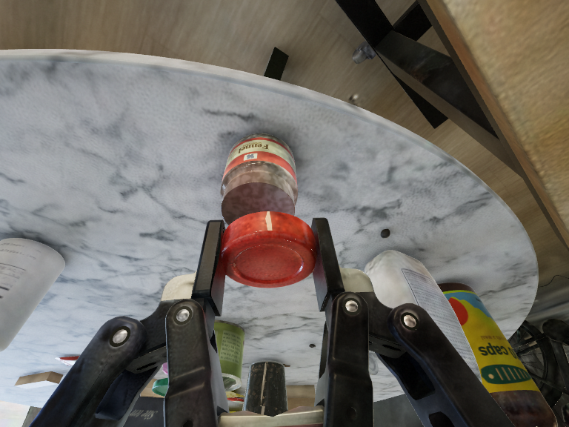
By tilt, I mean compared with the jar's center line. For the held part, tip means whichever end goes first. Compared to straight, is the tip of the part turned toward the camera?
Yes
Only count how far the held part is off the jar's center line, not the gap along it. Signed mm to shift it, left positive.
6.0 mm
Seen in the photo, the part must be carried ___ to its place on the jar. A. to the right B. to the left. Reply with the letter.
B
